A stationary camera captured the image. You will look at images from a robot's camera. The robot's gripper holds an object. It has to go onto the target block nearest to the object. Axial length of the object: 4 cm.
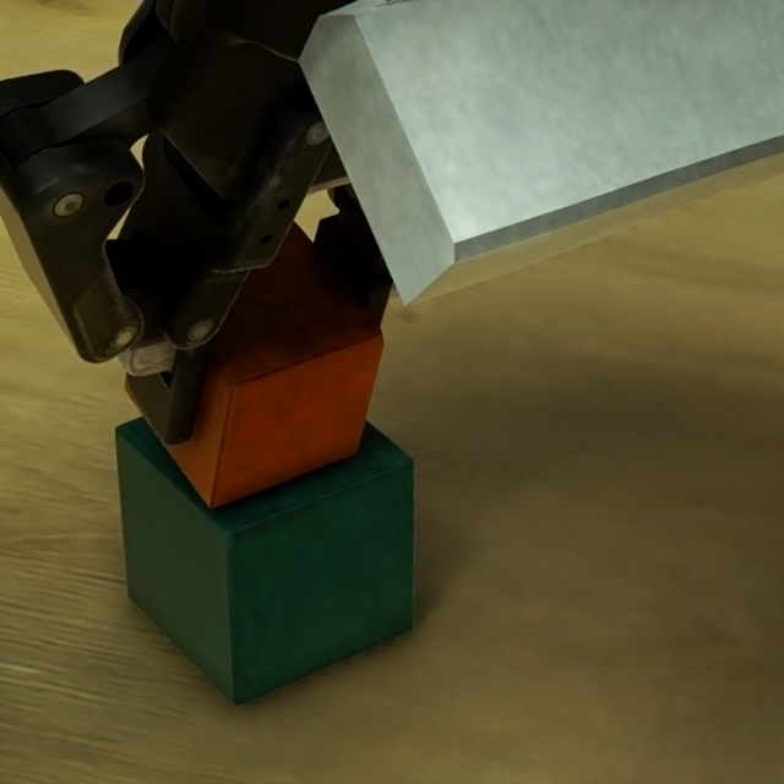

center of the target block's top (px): [262, 440]
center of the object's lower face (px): [240, 421]
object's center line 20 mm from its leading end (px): [251, 361]
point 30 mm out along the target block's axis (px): [259, 327]
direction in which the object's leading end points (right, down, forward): [-0.18, 0.67, 0.72]
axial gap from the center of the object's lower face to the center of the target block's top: 7.6 mm
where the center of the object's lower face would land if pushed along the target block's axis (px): [241, 449]
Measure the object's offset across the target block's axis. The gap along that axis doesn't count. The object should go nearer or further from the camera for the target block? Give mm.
Further, 3.2 mm.
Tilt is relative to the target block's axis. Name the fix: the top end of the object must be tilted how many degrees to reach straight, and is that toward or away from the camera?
14.9 degrees away from the camera
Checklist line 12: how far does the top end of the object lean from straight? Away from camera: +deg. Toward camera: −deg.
-14.9°
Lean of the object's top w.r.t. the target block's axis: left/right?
right
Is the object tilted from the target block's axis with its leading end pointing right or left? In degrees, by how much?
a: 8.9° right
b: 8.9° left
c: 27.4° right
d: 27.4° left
b
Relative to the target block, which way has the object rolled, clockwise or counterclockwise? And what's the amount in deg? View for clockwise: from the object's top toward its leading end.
0.2° clockwise
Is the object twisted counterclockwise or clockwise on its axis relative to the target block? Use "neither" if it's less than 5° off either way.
neither
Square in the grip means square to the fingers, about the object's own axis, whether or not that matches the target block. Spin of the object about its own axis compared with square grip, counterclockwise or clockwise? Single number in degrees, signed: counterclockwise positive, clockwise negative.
+1.2
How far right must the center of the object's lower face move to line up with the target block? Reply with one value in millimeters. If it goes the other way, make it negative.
+5.0
